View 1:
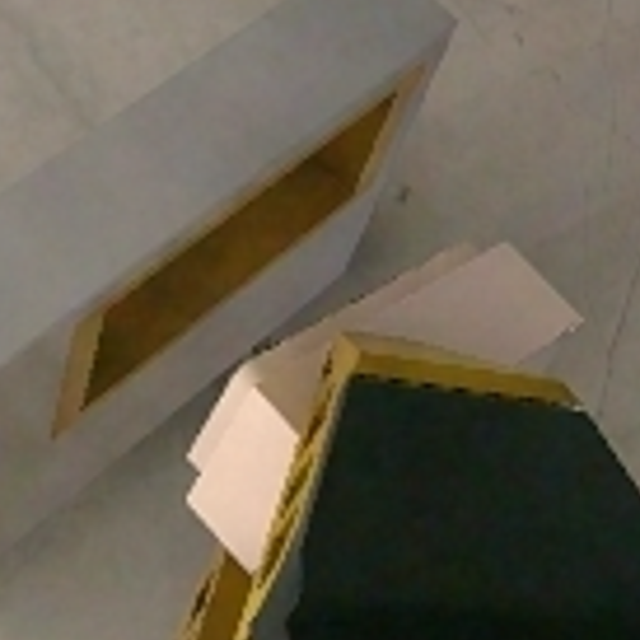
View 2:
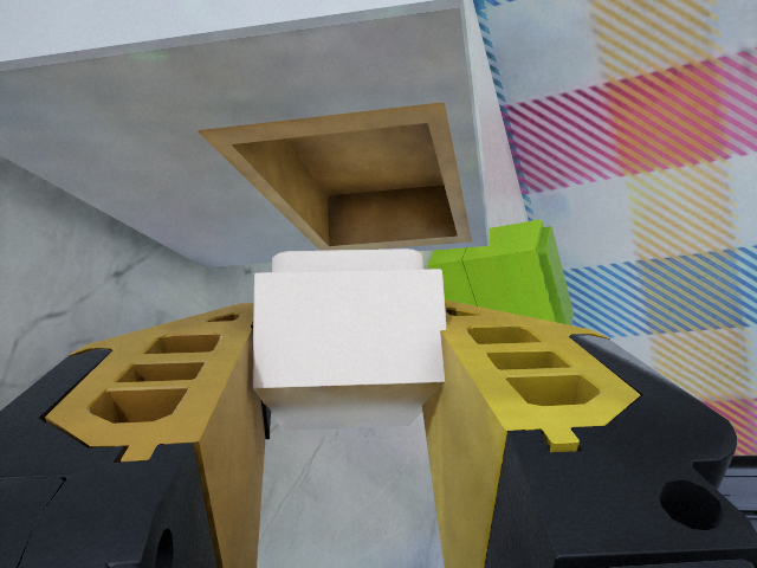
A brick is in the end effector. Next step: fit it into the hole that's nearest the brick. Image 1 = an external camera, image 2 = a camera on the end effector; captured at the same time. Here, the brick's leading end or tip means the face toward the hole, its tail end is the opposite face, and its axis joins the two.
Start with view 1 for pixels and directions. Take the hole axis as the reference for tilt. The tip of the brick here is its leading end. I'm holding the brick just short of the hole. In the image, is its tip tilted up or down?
Up

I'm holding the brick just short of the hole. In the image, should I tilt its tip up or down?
Down

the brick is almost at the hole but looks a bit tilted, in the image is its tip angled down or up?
its tip is angled up.

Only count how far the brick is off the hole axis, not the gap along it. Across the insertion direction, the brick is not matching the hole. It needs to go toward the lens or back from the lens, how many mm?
Toward the lens, 5.5 mm.

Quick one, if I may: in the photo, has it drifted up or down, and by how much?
Down, 1.1 mm

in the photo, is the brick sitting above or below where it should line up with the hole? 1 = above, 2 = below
2

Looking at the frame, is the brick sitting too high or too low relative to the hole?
Too low

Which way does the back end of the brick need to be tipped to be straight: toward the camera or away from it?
The back end needs to be tipped away from the camera.

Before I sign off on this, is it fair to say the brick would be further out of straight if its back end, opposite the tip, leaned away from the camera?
No

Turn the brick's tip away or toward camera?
toward
